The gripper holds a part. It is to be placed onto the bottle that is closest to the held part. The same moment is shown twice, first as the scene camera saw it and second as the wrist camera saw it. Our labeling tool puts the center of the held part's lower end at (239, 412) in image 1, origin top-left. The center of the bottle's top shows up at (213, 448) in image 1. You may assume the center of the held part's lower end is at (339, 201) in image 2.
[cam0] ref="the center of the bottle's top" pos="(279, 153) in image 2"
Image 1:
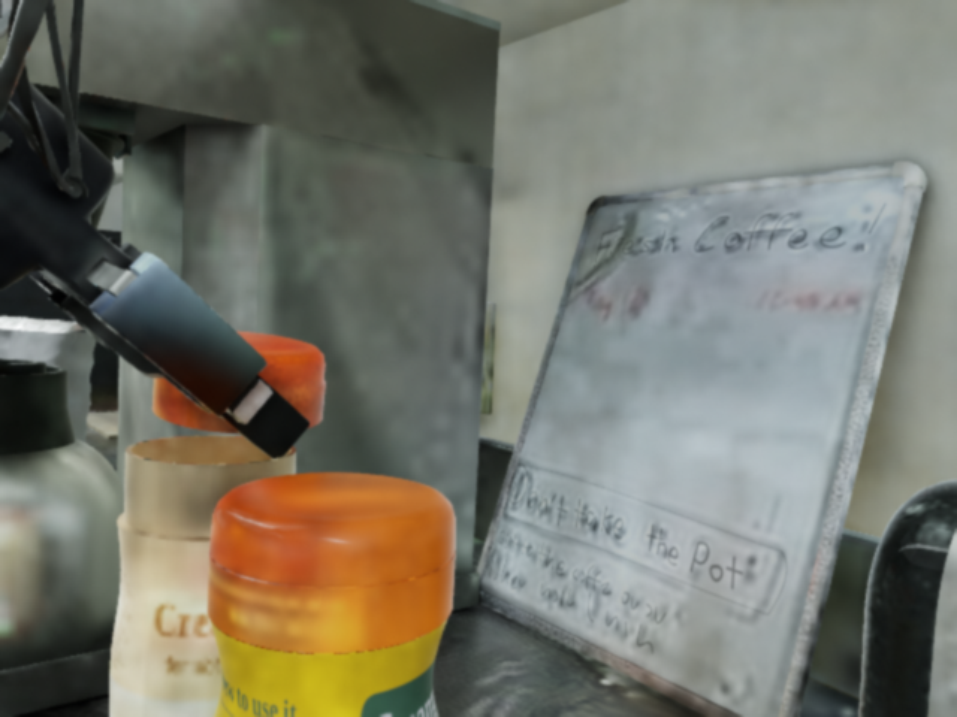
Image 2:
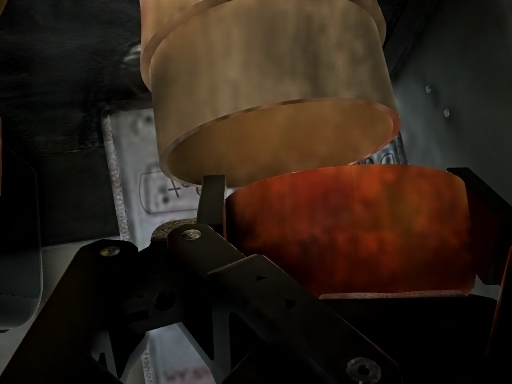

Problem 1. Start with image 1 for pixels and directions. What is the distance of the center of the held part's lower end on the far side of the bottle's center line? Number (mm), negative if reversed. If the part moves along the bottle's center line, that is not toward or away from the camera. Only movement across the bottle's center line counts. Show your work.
Image 1: leading end at (239, 412), bottle at (213, 448)
Image 2: leading end at (339, 201), bottle at (279, 153)
Let g be the gap along the axis, d the offset away from image 1's camera, and s the offset to the right in image 1
s ≈ 10.6 mm
In image 1 it looks 16.6 mm out along the axis: 0.98 g + 0.18 d = 16.6
In image 2 it looks 16.4 mm across the axis (right is positive): 0.88 d - 0.47 s = 16.4
Solving: g = 12.5 mm, d = 24.3 mm
Answer: 24.3
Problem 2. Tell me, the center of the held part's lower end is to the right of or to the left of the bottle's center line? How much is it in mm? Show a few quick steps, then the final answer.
Leading end at (239, 412), bottle at (213, 448)
Gap along the axis ≈ 12.4 mm
Pushed straight on, it lands at (238, 439)
Its miss has a component of 24.9 px right
Scale that way ≈ 2.35 px/mm
Offset = 24.9 / 2.35 = 10.6 mm
Answer: Right, 10.6 mm
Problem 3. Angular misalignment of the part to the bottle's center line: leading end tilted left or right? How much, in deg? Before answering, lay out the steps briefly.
Leading end at (239, 412)
10 mm back along its center line: (241, 391)
If it were straight, that would be at (240, 390)
The difference has a component of 0.9 px right
At about 2.26 px/mm, that's 0.9 / 2.26 = 0.4 mm
Its rear end leans asin(0.4 / 10) = 2° that way, so its leading end points left
Answer: Left, 2°
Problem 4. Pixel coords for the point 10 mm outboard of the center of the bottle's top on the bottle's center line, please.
(214, 425)
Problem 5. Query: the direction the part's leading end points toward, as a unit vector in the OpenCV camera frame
[-0.12, 0.98, 0.15]
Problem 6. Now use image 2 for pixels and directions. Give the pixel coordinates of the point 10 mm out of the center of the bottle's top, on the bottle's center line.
(285, 186)
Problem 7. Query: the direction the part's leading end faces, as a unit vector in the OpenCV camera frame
[-0.04, -0.96, 0.27]
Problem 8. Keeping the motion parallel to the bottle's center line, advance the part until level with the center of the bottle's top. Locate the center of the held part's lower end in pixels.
(331, 165)
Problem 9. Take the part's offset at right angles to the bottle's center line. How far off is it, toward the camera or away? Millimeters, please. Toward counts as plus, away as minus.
-21.8 mm
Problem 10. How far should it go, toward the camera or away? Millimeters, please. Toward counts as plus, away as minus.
+21.8 mm
